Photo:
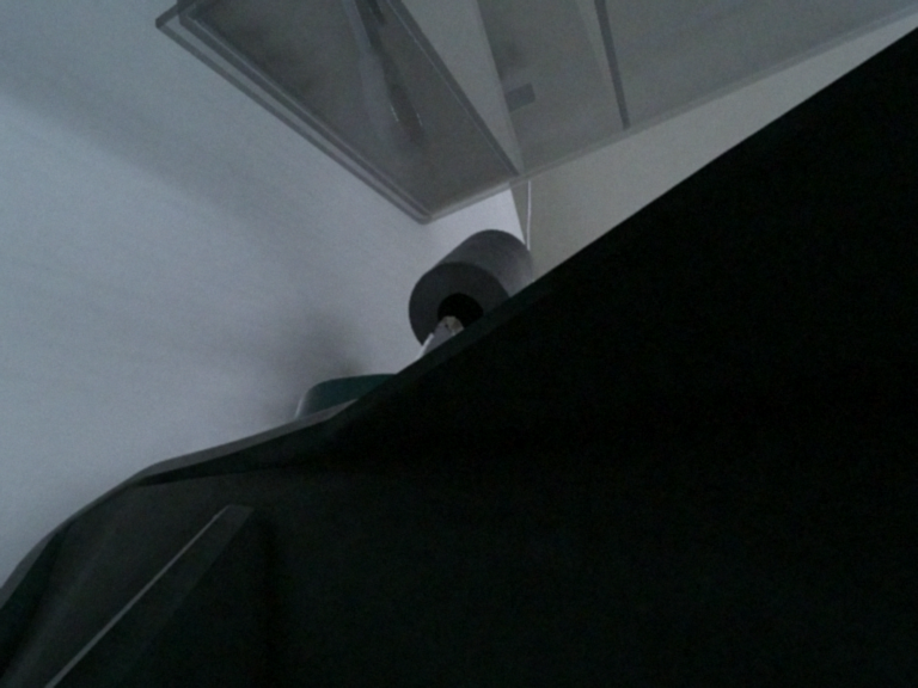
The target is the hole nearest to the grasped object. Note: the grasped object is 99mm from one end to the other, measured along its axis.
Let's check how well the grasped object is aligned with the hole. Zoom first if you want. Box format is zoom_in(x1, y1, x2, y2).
zoom_in(390, 270, 510, 390)
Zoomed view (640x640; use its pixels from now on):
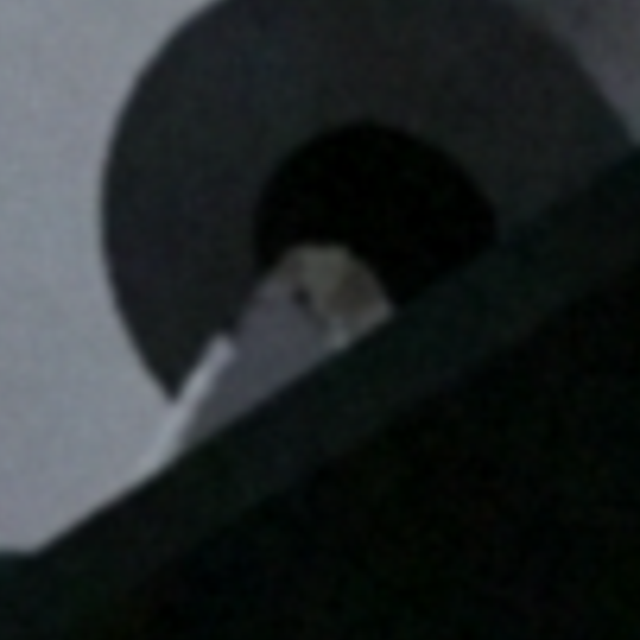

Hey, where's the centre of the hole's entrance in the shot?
[373, 247]

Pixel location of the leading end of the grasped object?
[341, 271]

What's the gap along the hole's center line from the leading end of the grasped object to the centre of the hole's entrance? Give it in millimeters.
4.3 mm

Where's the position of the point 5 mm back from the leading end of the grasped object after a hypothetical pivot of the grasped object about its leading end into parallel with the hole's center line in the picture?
[311, 312]

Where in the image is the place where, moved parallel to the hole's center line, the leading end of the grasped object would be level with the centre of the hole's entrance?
[365, 239]

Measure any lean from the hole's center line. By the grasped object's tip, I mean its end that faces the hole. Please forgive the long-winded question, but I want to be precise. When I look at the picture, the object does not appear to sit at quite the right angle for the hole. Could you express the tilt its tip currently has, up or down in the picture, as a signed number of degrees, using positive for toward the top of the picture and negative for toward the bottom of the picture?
+9°

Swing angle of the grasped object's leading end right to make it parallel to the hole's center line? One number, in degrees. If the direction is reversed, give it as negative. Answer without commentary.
-1
